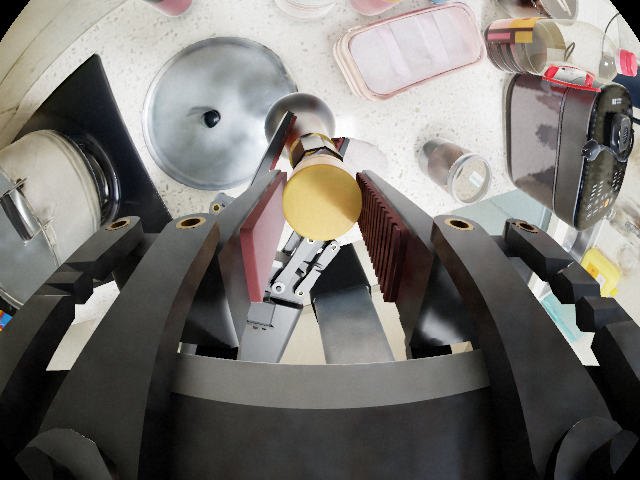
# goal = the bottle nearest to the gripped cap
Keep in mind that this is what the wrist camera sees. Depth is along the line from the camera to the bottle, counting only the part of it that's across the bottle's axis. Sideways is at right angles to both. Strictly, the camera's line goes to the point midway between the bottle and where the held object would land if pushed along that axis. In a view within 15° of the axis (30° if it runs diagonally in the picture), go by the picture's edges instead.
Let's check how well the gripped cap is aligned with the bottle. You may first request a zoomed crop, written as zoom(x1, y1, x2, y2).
zoom(240, 120, 370, 250)
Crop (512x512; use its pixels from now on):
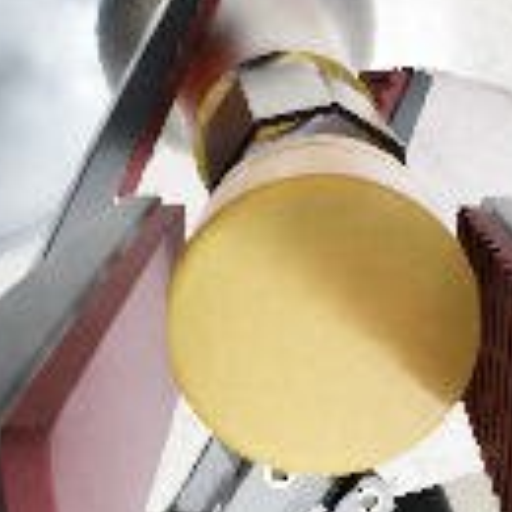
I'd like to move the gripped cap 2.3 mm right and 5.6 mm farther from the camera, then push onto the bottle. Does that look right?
No. That move goes the wrong way. Swing the gripped cap's back end 5 degrees right and 10 degrees farther from the camera, pivoting on its leading end. Shift the gripped cap 2.3 mm right and 5.6 mm closer to the camera. Then push it straight on.
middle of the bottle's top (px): (315, 201)
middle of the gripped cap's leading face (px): (320, 256)
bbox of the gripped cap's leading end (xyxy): [196, 135, 443, 371]
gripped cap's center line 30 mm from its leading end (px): (322, 328)
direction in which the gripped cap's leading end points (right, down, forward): [0.00, -0.45, 0.89]
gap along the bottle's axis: 4.9 mm
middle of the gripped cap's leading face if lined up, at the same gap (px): (320, 213)
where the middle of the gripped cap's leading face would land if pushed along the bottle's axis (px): (314, 243)
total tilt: 11 degrees
